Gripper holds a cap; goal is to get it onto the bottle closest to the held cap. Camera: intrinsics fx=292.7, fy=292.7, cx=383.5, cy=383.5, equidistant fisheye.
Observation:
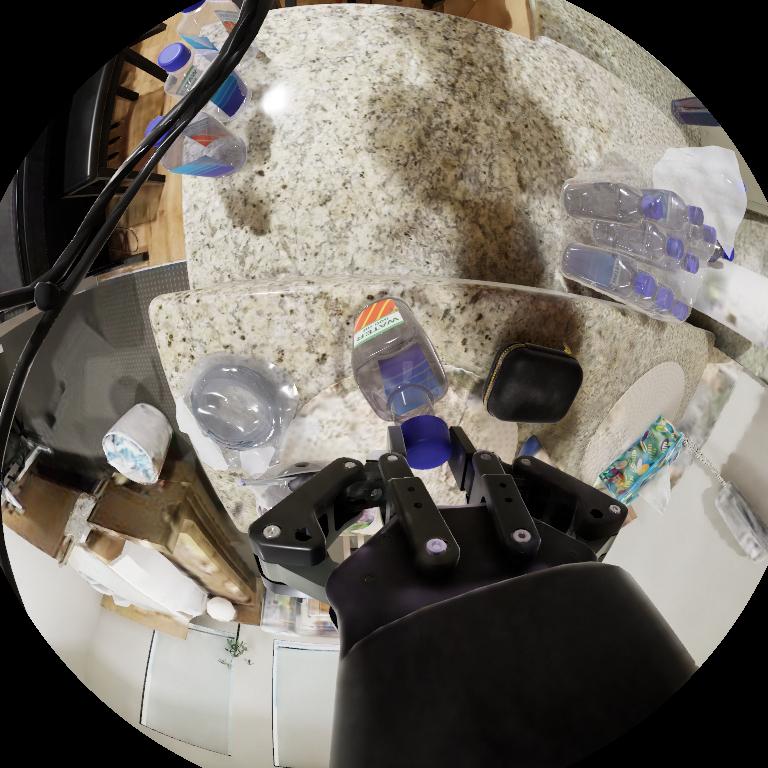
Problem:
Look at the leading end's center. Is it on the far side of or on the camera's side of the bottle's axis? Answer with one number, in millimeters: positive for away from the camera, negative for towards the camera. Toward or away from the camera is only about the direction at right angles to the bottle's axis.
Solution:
+6

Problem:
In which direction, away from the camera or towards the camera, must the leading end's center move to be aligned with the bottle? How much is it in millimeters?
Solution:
6 mm towards

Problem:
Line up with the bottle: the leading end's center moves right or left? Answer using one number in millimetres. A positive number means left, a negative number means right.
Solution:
+2

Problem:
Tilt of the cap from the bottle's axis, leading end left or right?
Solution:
Right
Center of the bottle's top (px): (414, 418)
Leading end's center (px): (422, 432)
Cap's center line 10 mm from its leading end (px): (424, 445)
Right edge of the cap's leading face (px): (448, 427)
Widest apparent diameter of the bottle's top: 42 px
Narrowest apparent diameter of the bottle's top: 32 px
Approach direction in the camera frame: [-0.11, -0.52, 0.85]
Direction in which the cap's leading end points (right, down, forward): [-0.01, -0.63, 0.77]
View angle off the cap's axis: 49°
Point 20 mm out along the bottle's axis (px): (421, 441)
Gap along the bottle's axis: 8 mm
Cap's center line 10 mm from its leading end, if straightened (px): (426, 443)
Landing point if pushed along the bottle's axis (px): (420, 424)
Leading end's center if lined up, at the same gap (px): (417, 426)
